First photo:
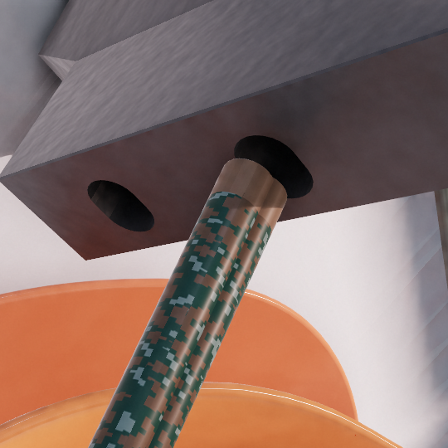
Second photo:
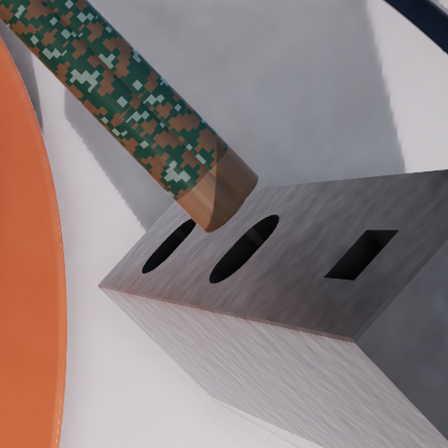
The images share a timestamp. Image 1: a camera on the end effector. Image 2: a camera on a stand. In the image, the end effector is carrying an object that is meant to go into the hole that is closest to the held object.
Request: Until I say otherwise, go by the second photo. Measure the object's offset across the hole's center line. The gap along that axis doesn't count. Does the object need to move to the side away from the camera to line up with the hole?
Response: Yes
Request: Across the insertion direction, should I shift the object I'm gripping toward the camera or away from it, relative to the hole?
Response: I should shift it away from the camera.
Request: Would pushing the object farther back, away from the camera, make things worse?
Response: No
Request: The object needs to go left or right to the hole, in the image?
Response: Left
